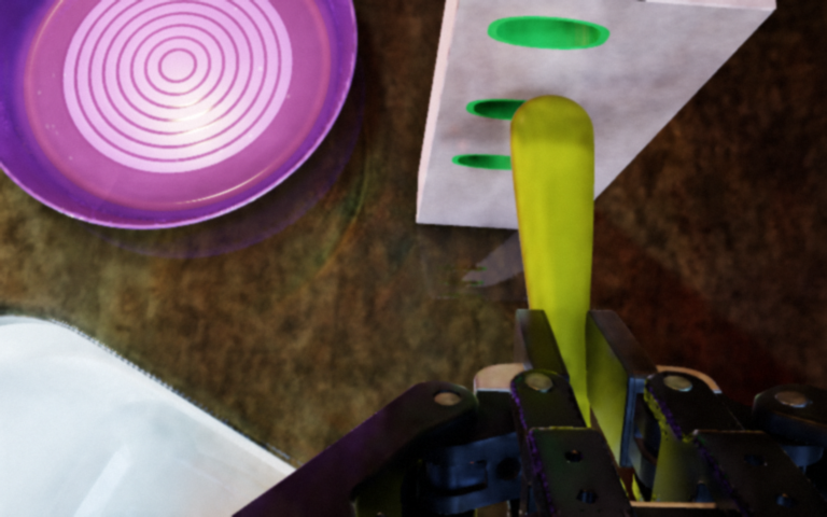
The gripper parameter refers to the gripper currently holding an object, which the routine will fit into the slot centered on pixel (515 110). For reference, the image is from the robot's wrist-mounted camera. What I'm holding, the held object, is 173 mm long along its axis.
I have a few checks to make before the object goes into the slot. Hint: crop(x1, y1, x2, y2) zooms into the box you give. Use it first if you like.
crop(360, 0, 770, 410)
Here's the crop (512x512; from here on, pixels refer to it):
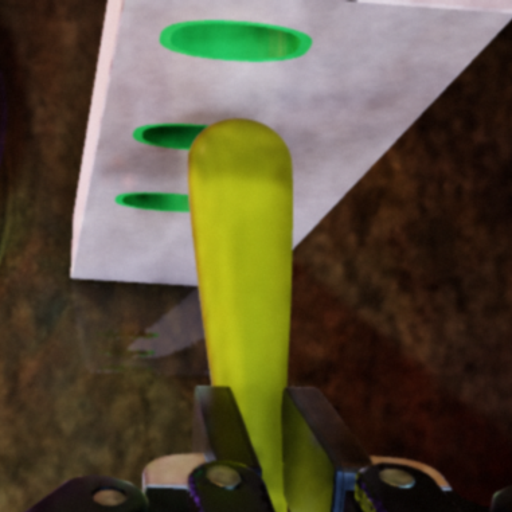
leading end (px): (237, 119)
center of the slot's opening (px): (193, 137)
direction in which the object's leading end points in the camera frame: [-0.01, -0.99, 0.14]
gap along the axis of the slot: 4.0 mm
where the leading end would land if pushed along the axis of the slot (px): (237, 103)

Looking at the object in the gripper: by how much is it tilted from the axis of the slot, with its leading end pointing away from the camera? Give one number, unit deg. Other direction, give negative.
-7

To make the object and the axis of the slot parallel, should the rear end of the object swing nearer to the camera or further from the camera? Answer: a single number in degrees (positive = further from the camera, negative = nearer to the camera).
-7

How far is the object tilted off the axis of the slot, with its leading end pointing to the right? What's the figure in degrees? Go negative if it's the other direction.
-2

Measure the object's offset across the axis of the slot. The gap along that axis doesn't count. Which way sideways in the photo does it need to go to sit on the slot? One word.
left

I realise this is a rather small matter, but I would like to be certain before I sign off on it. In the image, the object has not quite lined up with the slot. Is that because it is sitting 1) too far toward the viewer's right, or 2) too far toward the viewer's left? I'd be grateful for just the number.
1

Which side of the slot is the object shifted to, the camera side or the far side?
The camera side, 15.5 mm.

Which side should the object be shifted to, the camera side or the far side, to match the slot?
The far side, 15.5 mm.
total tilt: 7°
